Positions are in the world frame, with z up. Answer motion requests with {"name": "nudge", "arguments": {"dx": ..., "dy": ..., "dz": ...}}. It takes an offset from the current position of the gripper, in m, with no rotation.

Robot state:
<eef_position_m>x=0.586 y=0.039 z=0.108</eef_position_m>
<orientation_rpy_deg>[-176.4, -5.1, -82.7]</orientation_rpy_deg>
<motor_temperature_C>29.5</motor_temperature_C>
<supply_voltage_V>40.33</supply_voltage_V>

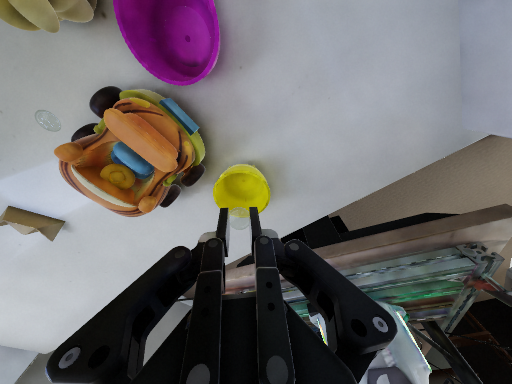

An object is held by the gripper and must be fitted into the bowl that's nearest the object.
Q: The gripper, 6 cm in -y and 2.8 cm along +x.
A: {"name": "nudge", "arguments": {"dx": 0.028, "dy": -0.060, "dz": 0.000}}

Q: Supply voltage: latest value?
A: 40.33 V
